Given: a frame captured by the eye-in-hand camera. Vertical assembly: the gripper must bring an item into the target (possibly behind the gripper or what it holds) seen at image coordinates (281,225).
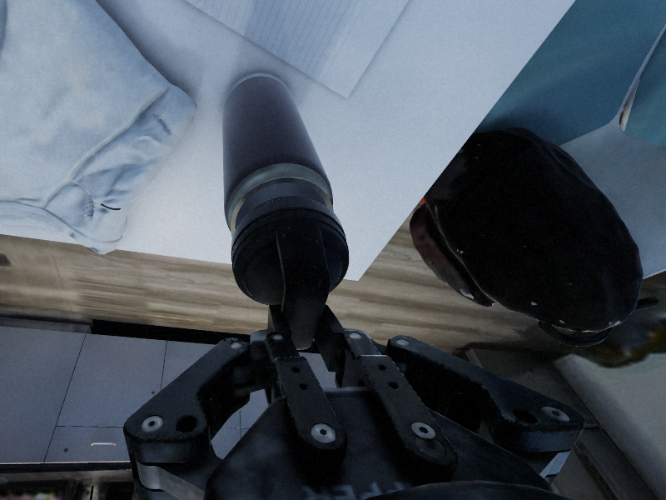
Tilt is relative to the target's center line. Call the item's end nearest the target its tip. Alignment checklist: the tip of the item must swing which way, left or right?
left
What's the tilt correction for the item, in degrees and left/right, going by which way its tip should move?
2° left
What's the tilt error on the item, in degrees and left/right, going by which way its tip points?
2° right
